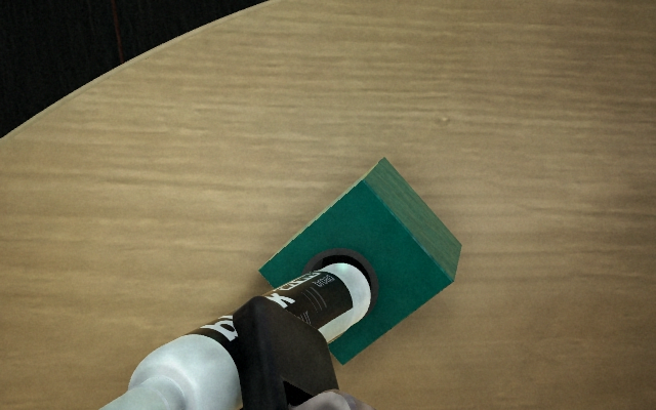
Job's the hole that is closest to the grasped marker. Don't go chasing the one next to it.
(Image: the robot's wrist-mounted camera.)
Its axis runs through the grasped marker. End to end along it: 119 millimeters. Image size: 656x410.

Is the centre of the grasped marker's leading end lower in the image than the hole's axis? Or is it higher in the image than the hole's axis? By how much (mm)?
1.5 mm higher

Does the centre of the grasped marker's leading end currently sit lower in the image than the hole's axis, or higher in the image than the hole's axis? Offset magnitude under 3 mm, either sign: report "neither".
neither

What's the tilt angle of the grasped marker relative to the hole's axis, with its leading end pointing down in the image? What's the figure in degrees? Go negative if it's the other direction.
9

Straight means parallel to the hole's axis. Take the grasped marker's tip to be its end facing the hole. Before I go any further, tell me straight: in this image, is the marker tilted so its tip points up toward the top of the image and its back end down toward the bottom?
No

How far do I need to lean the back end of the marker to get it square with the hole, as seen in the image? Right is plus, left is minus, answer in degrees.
6°

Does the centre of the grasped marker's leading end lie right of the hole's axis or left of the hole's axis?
right

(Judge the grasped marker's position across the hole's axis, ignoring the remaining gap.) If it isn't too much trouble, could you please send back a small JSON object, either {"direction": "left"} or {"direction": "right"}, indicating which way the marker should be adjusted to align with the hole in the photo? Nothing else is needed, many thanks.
{"direction": "left"}

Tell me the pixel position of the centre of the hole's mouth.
[337, 286]

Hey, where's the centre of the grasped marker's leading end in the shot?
[339, 293]

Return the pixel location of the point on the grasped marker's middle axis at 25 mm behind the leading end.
[308, 312]

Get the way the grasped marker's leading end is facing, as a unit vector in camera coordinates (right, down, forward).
[0.33, -0.07, 0.94]

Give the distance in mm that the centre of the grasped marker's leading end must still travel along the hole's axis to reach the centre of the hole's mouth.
9.8 mm

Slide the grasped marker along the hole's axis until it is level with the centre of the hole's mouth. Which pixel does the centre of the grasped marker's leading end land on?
[347, 282]

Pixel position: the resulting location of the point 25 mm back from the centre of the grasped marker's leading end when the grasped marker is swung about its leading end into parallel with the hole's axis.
[317, 329]

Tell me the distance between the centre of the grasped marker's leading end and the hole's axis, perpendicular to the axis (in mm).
3.2
